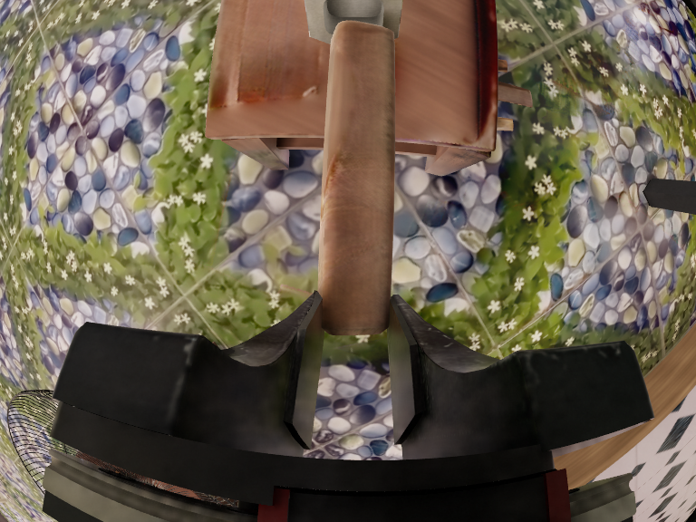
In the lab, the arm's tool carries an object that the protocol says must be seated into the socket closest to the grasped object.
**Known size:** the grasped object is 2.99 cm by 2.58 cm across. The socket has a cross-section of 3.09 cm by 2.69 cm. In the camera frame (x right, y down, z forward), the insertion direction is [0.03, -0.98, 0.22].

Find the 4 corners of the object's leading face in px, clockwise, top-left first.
[341, 16], [394, 27], [378, 50], [331, 42]
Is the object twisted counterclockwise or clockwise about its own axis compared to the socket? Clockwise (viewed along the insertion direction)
clockwise
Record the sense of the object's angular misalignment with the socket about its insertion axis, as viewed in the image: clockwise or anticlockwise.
clockwise
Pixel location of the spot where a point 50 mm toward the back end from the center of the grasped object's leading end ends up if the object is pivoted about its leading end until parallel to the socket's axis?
[361, 102]
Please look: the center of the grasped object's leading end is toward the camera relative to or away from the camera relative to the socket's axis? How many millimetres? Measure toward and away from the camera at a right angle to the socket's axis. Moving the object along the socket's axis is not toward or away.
away, 6 mm
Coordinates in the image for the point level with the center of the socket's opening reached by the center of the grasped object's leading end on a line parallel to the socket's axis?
[361, 25]
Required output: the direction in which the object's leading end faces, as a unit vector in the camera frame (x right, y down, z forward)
[0.03, -1.00, -0.01]
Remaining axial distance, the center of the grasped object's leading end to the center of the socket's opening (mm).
8 mm
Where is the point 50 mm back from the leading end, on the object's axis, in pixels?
[359, 116]
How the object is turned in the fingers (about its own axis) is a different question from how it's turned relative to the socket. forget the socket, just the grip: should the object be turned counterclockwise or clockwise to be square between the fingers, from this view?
counterclockwise
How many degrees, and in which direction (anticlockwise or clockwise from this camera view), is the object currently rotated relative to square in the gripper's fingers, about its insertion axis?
15.3°, clockwise
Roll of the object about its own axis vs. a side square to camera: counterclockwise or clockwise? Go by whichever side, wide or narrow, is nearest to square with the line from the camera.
clockwise
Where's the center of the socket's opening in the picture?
[353, 17]
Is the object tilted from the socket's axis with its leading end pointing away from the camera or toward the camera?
toward
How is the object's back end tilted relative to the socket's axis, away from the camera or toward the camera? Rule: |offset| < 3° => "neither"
away
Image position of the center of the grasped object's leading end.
[361, 34]
